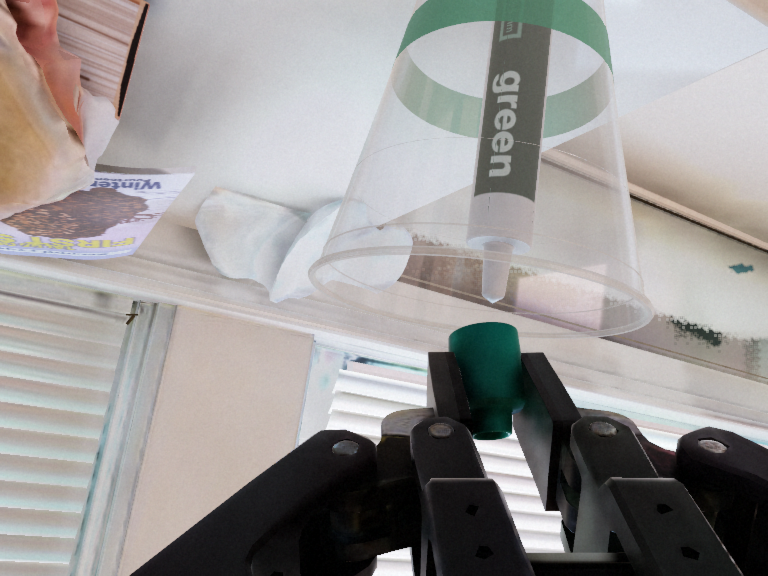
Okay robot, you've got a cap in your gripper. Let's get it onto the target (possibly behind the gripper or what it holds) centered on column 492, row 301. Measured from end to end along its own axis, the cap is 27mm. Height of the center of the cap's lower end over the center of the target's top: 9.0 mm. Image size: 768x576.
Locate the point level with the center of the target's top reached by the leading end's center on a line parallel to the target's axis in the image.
(486, 300)
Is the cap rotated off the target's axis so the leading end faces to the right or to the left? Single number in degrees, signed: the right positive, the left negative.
-10
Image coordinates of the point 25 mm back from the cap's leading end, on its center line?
(490, 427)
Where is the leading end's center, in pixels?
(482, 333)
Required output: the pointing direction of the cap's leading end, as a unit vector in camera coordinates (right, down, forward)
[-0.01, -0.89, 0.45]
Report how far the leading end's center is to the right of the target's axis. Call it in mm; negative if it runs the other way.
-1.6
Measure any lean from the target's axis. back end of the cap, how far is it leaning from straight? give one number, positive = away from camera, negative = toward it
-13°
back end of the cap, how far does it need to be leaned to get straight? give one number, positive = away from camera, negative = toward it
+13°
